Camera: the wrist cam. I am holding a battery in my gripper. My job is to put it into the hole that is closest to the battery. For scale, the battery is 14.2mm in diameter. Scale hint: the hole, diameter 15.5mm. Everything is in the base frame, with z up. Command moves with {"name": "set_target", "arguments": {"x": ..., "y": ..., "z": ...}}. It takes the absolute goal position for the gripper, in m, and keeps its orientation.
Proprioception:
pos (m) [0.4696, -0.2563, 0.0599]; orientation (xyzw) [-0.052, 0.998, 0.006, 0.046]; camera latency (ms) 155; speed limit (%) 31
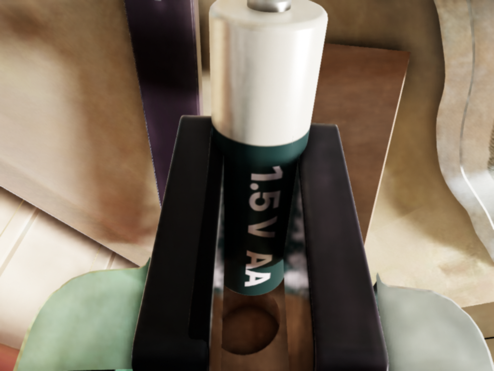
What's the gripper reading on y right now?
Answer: -0.2563
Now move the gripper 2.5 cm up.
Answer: {"name": "set_target", "arguments": {"x": 0.4696, "y": -0.2563, "z": 0.0849}}
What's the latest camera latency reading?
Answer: 155 ms
